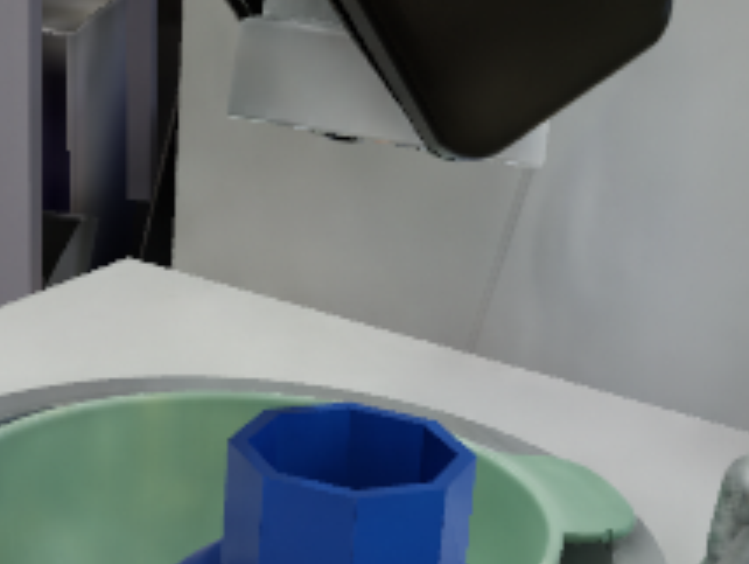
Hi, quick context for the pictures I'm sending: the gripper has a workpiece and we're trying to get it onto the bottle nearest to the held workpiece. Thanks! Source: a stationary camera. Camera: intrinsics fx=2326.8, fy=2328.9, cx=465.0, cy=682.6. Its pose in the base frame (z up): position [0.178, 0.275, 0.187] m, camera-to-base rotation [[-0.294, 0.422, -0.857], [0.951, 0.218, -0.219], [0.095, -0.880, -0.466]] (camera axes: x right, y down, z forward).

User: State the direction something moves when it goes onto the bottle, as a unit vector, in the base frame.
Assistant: [0.00, 0.00, -1.00]
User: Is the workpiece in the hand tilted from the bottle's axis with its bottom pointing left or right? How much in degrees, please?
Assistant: Left, 4°
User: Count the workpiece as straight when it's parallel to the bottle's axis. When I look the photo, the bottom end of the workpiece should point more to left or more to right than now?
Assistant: right
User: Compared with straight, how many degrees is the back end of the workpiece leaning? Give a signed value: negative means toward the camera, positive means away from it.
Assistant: +16°
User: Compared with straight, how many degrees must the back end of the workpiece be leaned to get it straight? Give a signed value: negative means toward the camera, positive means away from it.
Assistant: -16°
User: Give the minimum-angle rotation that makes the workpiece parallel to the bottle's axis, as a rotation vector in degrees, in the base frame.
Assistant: [-1, 16, 0]
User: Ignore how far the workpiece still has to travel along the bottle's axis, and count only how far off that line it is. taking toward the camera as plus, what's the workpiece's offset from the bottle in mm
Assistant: -7 mm
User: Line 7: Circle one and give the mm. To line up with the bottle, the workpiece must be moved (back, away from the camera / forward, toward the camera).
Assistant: Forward, toward the camera, 7 mm
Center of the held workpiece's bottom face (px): [384, 145]
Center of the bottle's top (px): [353, 447]
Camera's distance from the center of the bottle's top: 18.9 cm
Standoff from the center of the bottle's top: 23 mm
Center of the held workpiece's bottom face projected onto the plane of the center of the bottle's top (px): [363, 417]
